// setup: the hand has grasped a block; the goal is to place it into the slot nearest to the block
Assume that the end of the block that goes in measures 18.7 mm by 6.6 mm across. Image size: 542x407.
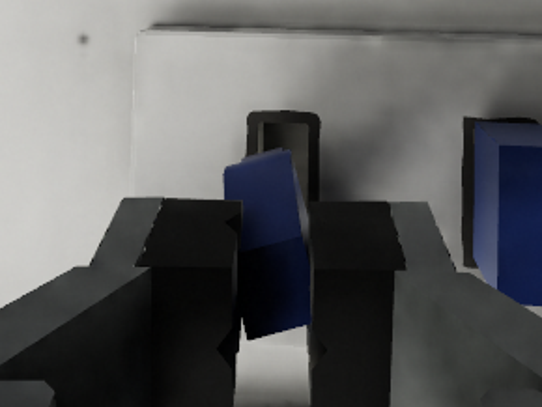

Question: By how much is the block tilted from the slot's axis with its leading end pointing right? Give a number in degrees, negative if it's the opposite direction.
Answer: -3
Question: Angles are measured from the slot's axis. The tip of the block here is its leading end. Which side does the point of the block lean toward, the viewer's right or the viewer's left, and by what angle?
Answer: The viewer's left, 3°
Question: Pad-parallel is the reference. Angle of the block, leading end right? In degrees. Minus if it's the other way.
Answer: 0
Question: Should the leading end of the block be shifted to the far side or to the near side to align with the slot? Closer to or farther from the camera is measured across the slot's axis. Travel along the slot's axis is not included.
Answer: Near side
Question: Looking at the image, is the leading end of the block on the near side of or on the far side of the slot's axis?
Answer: Far side
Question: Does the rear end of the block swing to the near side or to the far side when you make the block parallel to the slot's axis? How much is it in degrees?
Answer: Far side, 1°
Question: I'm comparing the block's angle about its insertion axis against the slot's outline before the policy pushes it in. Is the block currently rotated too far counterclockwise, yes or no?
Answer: Yes.
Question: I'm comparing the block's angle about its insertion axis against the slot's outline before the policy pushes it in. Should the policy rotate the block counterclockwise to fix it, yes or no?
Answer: No.
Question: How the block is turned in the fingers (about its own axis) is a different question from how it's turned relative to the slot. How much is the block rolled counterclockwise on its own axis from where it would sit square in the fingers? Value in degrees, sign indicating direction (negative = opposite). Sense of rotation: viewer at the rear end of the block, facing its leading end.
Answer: +16
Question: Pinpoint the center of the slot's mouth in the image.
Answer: (281, 185)
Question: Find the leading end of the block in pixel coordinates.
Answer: (277, 212)
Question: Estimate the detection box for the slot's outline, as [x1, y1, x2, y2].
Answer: [254, 121, 309, 250]
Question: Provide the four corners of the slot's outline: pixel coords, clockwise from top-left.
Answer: (257, 121), (309, 123), (306, 250), (254, 248)
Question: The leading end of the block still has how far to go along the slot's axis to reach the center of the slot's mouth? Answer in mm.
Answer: 6.7 mm
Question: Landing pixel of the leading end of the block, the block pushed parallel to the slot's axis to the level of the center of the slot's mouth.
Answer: (280, 198)
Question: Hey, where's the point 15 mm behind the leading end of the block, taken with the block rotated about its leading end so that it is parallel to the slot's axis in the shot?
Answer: (269, 249)
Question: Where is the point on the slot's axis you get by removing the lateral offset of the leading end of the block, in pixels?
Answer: (278, 198)
